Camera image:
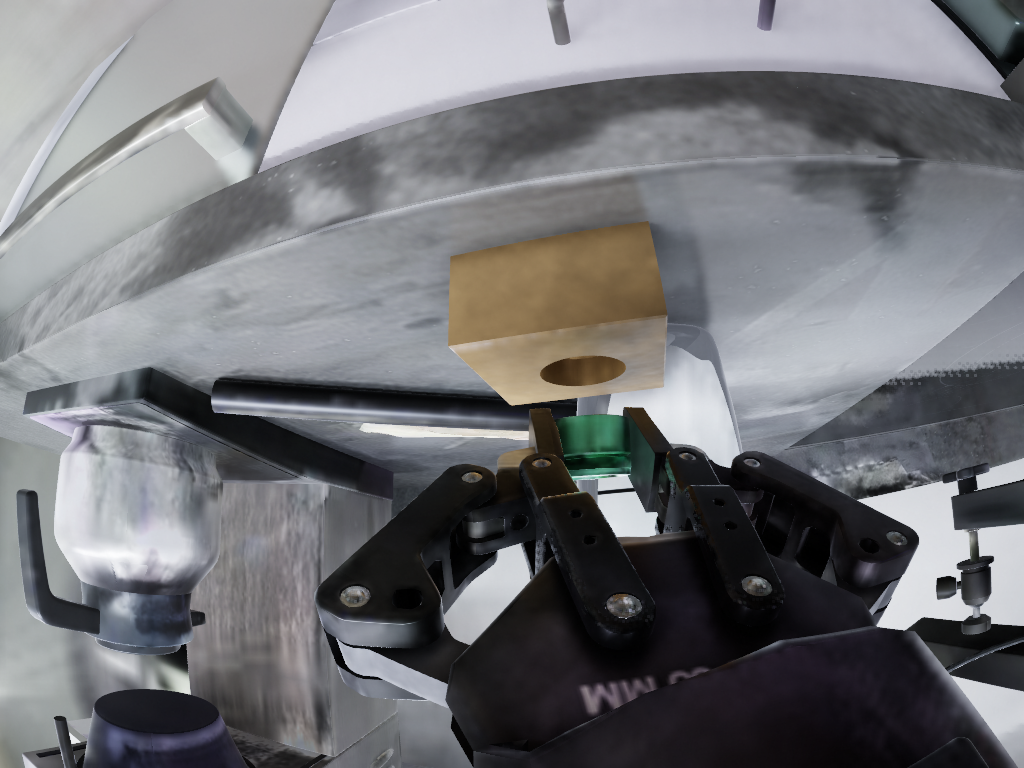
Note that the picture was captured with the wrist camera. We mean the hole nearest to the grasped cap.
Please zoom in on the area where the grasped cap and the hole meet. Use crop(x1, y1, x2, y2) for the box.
crop(510, 340, 690, 520)
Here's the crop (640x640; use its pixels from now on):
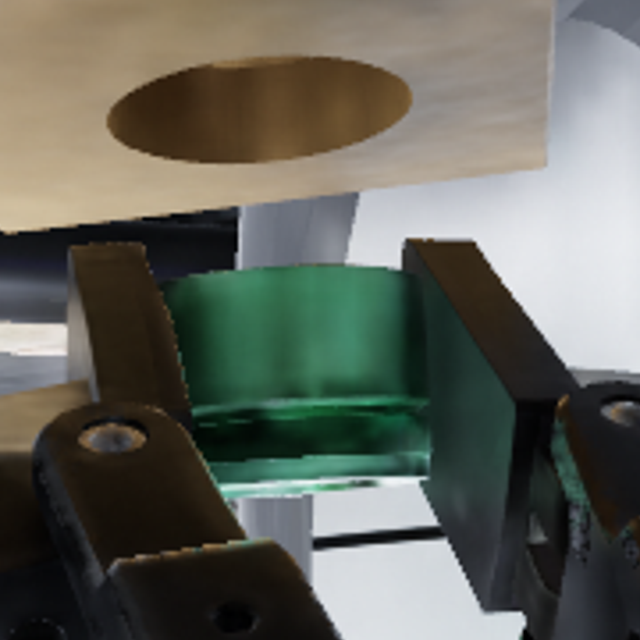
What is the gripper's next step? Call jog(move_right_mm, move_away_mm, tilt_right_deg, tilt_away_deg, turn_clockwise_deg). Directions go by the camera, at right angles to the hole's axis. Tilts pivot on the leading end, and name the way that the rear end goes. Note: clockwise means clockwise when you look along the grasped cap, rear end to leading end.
jog(0.1, 5.1, 1, -4, 0)
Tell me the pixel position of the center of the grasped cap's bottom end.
(273, 291)
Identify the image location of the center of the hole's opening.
(260, 114)
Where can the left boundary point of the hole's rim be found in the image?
(107, 127)
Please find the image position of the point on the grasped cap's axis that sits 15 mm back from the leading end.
(282, 440)
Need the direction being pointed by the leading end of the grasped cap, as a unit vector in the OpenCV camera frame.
[-0.03, -0.97, 0.25]
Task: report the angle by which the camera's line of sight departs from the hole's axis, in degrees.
70.1°
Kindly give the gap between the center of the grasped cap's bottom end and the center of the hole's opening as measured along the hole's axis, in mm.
21 mm
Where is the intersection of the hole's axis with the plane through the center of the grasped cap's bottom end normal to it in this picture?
(275, 302)
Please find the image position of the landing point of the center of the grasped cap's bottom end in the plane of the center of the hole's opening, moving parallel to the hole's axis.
(257, 97)
